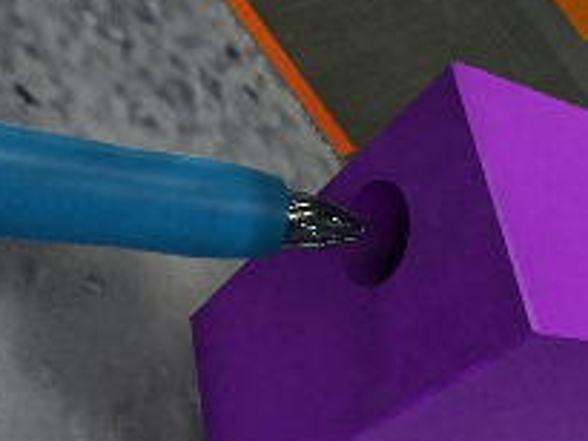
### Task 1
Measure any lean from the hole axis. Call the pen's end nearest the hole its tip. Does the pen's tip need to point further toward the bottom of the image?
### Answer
Yes

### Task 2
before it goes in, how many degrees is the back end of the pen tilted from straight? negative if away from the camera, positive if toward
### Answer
-4°

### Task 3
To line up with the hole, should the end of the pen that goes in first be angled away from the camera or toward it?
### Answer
away
